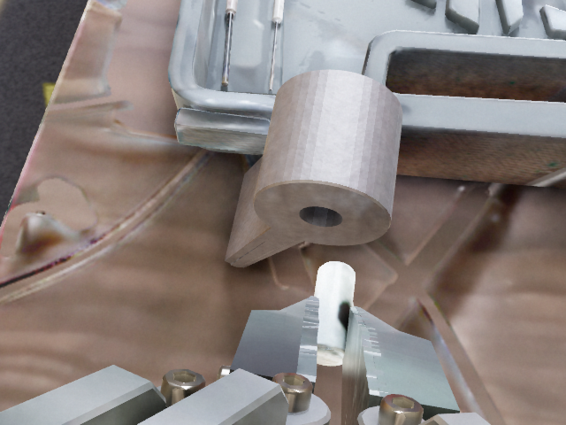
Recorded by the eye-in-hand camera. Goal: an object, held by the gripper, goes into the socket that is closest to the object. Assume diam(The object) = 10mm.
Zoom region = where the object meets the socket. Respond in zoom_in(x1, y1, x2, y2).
zoom_in(170, 125, 470, 425)
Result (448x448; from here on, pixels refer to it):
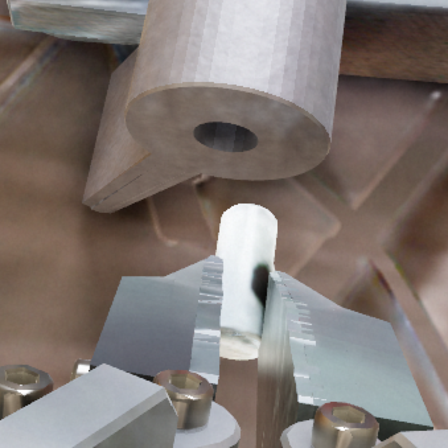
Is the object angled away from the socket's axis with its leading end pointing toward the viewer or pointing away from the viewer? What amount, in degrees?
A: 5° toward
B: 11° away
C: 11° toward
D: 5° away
B
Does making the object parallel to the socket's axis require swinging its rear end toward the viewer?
No
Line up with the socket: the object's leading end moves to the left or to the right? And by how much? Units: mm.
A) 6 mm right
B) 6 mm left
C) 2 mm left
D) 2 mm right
B
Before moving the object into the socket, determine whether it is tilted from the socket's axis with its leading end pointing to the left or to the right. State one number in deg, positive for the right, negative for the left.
0
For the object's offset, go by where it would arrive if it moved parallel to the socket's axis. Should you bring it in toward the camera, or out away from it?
Out away from it
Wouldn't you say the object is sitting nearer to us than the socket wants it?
Yes
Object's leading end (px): (250, 217)
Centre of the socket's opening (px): (225, 137)
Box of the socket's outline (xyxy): [193, 122, 258, 152]
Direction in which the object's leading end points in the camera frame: [0.16, -0.78, 0.60]
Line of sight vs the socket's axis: 64°
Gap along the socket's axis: 16 mm
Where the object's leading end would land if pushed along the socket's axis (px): (263, 126)
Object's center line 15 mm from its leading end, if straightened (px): (236, 308)
